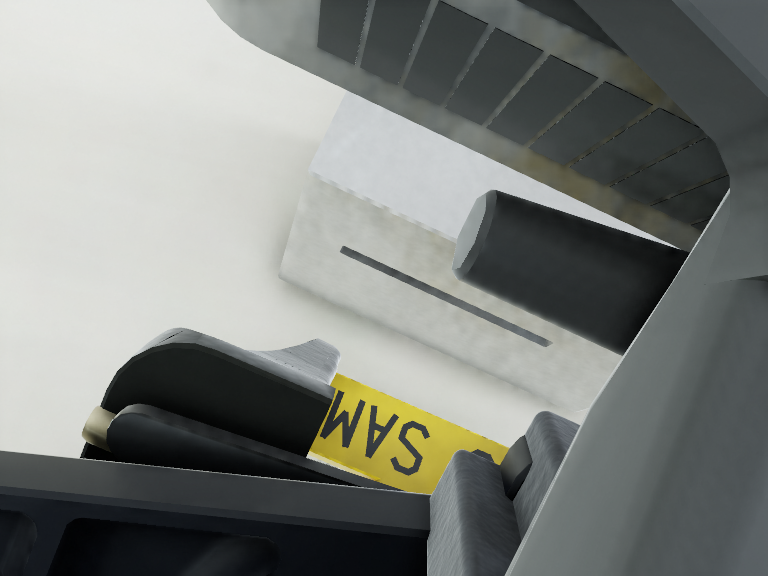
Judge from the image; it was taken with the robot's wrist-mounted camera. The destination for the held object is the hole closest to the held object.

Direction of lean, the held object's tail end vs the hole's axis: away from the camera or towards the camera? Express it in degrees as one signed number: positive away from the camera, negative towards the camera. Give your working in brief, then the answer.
Leading end at (437, 419)
10 mm back along its center line: (421, 463)
If it were straight, that would be at (420, 464)
The difference has a component of 0.9 px towards the camera
At about 0.78 px/mm, that's 0.9 / 0.78 = 1.2 mm
Its tail end leans asin(1.2 / 10) = 7° that way, so its leading end points away from the camera
=> -7
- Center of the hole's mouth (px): (446, 297)
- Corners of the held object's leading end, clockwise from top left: (330, 369), (547, 463), (539, 467), (327, 374)
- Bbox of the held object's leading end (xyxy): [327, 369, 547, 467]
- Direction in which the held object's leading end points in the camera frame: [0.34, -0.83, 0.44]
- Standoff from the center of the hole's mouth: 26.1 mm
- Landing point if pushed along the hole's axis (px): (478, 308)
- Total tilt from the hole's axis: 7°
